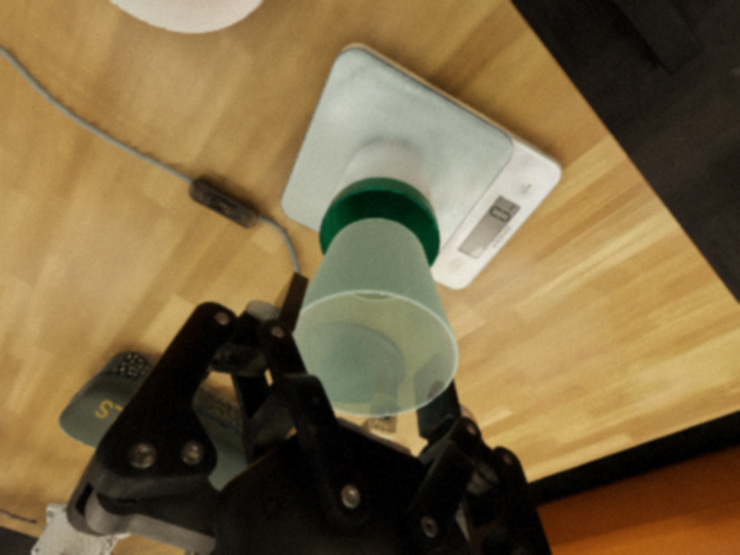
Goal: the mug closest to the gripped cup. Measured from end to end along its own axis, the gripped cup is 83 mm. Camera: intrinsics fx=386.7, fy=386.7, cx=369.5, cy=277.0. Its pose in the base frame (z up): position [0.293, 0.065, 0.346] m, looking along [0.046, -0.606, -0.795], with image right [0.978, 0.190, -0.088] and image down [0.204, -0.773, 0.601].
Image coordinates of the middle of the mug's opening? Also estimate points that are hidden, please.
x=378, y=244
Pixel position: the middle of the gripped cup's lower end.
x=376, y=261
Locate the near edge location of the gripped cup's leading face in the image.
x=382, y=217
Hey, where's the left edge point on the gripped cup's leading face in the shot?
x=328, y=255
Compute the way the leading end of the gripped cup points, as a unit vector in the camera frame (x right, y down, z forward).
[0.06, -0.56, 0.83]
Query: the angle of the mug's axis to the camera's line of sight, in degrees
32
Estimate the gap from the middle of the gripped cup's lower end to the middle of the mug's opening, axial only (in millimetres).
9
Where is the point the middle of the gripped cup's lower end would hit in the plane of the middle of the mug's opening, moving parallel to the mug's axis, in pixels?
x=377, y=252
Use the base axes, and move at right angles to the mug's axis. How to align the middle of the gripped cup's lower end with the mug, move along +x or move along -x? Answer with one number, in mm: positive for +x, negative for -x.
0
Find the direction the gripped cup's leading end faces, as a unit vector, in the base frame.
[-0.02, -0.06, -1.00]
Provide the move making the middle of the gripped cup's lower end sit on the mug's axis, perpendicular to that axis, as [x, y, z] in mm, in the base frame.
[-0.5, 6.5, 0.0]
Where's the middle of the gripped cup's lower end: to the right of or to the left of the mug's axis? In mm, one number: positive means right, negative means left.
0
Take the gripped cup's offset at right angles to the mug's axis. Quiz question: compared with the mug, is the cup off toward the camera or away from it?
Away from it
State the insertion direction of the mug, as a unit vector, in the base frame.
[0.00, 0.00, -1.00]
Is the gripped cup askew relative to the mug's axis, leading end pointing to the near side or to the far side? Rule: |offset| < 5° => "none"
none
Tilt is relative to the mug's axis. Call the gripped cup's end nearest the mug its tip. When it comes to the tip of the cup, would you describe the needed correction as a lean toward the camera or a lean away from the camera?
Toward
